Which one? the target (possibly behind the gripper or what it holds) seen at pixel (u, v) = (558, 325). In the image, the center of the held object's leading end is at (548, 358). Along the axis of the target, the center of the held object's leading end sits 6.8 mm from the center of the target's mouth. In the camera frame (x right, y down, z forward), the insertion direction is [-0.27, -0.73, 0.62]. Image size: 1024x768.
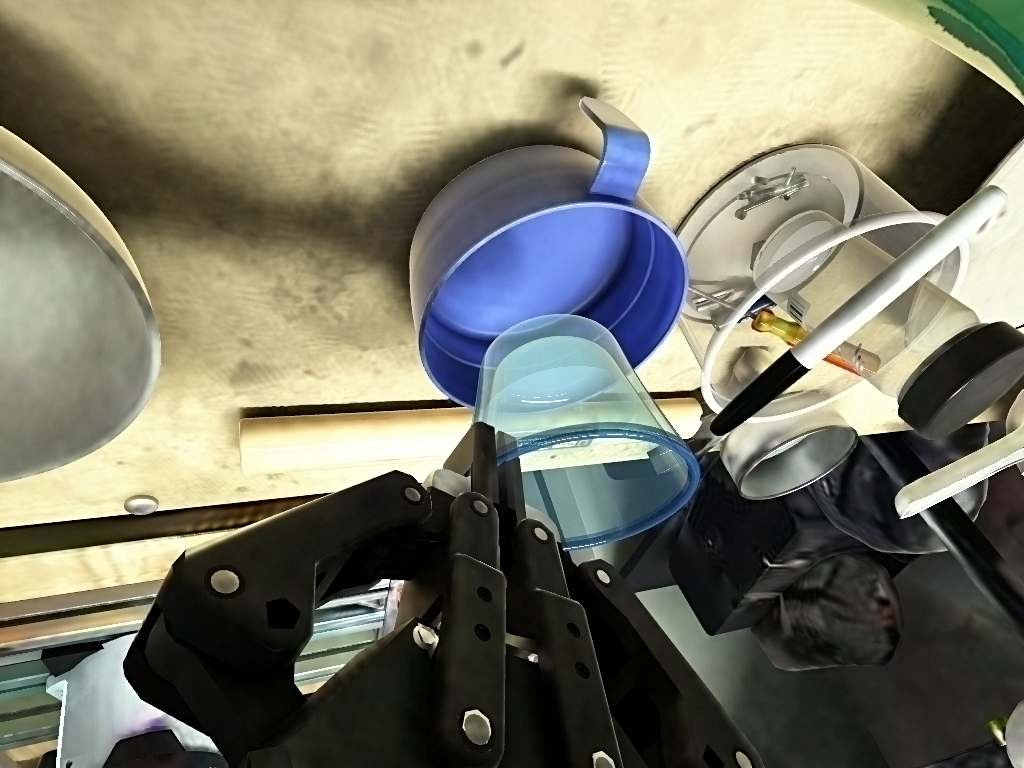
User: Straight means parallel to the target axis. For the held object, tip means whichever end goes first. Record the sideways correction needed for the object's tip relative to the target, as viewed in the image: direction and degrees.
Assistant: Left, 9.4°

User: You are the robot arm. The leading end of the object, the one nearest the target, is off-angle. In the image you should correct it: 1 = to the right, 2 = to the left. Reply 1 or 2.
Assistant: 2

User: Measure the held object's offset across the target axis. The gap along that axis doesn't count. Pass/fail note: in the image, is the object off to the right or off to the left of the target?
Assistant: Off to the left

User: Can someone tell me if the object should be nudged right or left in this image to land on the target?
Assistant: It should be nudged right.

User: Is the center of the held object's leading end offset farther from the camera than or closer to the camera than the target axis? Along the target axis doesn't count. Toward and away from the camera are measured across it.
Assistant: farther

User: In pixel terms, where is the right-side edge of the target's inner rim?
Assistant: (684, 268)

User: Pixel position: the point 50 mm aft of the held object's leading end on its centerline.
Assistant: (571, 471)

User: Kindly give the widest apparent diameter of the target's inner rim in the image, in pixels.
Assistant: 275 px

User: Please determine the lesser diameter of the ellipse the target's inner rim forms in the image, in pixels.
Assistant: 185 px

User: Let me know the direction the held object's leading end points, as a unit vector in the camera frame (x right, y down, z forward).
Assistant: [-0.12, -0.79, 0.61]

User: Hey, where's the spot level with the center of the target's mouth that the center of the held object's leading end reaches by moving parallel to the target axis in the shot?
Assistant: (543, 346)

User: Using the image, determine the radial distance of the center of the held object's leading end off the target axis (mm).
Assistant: 11.0 mm
